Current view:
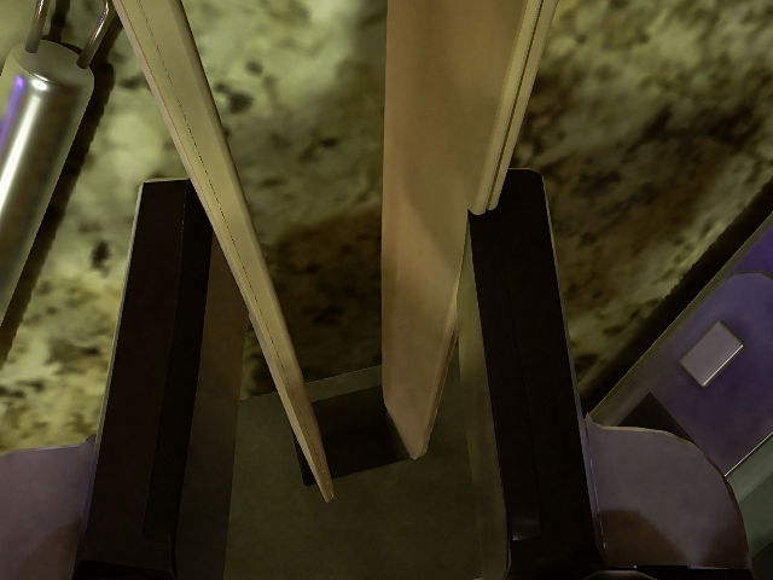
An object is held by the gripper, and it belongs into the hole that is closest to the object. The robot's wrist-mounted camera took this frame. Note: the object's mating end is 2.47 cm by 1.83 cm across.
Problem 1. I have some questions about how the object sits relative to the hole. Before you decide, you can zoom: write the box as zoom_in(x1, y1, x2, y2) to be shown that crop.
zoom_in(210, 220, 570, 580)
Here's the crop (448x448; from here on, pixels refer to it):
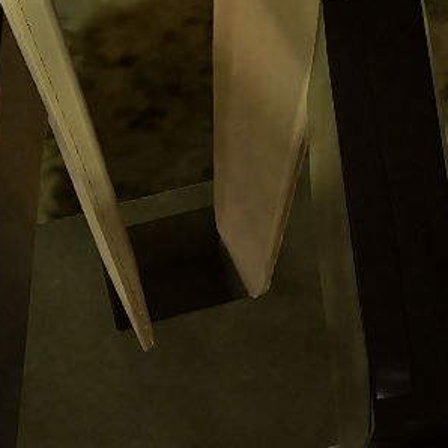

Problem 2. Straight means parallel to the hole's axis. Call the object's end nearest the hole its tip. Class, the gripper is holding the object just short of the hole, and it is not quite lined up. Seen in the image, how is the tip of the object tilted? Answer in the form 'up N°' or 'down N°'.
up 3.7°

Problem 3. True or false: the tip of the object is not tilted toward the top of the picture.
False

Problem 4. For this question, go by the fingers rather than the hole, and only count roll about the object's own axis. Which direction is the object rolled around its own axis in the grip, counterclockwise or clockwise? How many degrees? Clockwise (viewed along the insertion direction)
Counterclockwise, 25.2°

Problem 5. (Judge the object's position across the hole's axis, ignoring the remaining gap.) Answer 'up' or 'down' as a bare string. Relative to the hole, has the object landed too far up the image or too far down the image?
down

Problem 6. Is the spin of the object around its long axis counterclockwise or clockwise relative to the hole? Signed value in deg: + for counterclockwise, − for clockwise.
11.0

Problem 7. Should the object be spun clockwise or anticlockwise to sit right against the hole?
clockwise

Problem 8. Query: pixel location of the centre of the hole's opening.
(171, 265)

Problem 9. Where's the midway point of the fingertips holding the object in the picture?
(172, 4)

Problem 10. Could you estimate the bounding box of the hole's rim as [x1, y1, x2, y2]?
[94, 202, 248, 331]

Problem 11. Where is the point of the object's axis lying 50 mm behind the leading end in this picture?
(181, 223)

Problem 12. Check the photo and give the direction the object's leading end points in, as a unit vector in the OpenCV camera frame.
[-0.01, 0.34, 0.94]

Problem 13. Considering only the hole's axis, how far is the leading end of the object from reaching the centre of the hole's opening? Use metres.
Hard to tell from nearly end-on: probably 0.0010 to 0.0250 m. A side view would help.

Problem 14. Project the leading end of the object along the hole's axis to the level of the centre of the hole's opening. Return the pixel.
(187, 298)

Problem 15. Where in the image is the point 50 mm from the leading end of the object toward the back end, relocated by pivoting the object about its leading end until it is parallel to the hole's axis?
(183, 201)

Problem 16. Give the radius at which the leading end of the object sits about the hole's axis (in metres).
0.0075 m
